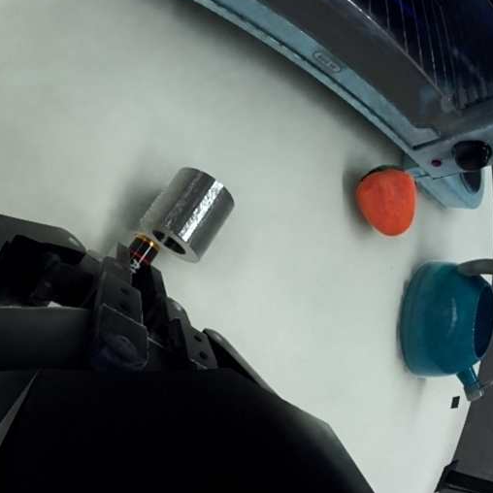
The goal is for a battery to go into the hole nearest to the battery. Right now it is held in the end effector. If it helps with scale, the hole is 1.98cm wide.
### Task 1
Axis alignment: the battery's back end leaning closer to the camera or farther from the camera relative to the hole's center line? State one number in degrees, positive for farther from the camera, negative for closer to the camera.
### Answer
-0.2
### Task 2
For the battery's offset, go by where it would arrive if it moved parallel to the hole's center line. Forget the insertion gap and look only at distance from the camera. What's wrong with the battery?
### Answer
Too far from the camera.
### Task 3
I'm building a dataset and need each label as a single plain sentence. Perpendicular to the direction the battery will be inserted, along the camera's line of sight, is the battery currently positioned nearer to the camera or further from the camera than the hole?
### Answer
It is positioned further from the camera.
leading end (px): [149, 241]
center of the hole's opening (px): [168, 242]
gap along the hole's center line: 4.5 mm
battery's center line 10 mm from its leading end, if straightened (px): [137, 257]
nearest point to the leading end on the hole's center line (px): [163, 249]
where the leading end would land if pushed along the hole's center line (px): [154, 234]
